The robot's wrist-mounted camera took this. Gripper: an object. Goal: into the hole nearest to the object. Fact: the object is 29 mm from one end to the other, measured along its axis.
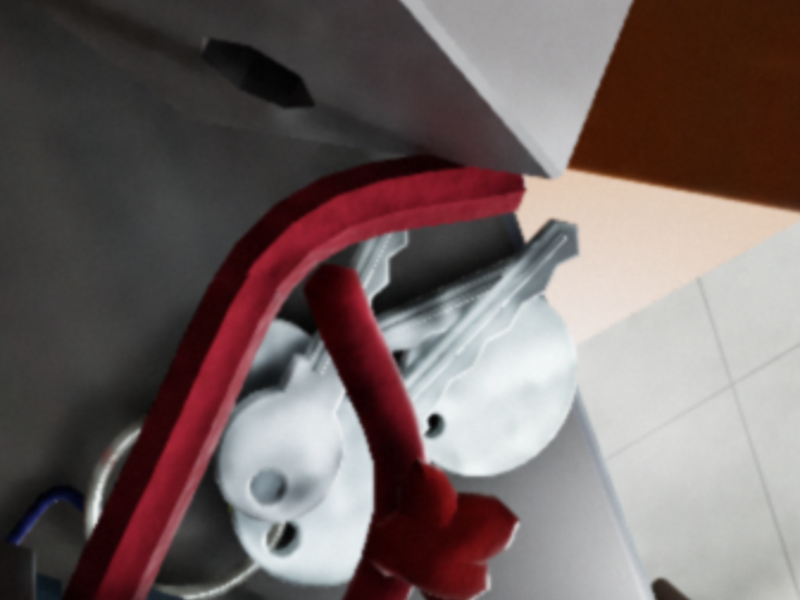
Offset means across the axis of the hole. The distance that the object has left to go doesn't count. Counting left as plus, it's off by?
-6.6 mm
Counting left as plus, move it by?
6.6 mm
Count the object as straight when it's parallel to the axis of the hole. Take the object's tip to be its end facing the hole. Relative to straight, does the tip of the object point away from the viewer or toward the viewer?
toward
